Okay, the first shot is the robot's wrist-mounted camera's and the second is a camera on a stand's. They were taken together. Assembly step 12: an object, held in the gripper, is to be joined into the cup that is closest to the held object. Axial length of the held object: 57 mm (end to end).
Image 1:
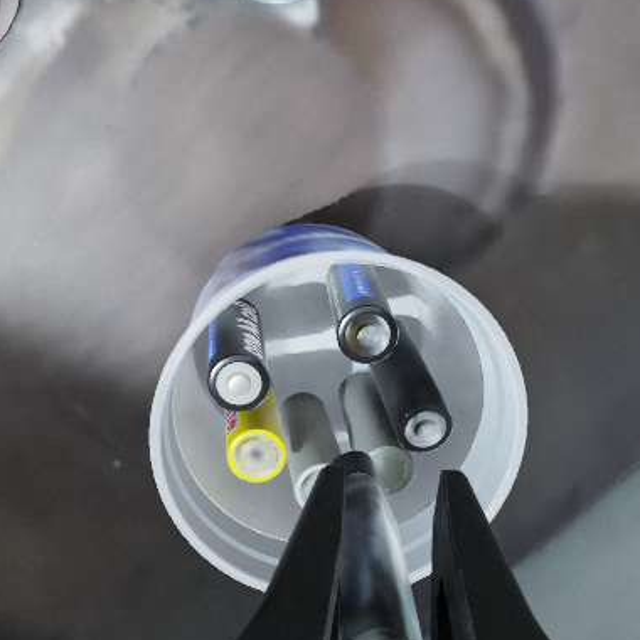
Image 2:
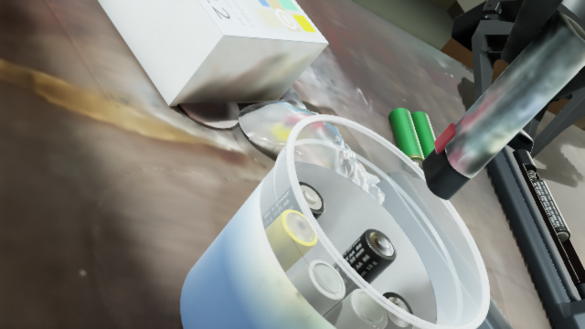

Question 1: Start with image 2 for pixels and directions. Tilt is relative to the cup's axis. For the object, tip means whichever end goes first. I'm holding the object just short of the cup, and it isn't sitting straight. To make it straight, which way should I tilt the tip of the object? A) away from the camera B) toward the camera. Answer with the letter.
B

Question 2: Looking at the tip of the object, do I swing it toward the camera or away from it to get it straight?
Toward

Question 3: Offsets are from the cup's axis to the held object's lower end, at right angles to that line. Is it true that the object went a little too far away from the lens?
No

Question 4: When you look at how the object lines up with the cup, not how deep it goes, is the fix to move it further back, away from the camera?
Yes

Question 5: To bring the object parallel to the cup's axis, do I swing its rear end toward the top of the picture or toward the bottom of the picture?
Down

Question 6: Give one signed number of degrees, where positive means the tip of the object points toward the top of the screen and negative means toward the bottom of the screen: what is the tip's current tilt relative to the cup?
-5

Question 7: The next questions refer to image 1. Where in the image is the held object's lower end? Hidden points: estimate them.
[360, 485]

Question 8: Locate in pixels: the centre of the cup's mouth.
[345, 444]

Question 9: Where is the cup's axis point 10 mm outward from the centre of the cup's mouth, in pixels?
[352, 464]

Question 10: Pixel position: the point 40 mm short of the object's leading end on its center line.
[378, 606]

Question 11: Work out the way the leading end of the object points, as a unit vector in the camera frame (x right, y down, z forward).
[-0.08, -0.48, 0.88]

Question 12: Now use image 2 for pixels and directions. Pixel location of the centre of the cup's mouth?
[394, 214]

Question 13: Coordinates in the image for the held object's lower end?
[435, 181]

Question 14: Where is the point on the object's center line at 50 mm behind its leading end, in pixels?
[558, 51]

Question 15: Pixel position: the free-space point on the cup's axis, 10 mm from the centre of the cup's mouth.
[416, 194]

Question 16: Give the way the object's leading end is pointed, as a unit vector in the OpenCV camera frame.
[-0.53, 0.68, 0.51]

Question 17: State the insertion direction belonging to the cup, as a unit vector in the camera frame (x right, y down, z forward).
[-0.60, 0.62, 0.50]

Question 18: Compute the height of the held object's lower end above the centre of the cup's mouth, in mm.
18 mm

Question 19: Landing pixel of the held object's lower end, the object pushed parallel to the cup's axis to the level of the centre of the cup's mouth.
[394, 216]

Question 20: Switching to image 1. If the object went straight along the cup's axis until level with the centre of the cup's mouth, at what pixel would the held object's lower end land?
[346, 448]

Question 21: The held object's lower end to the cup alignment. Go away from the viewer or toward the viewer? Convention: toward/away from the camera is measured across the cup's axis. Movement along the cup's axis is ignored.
Toward
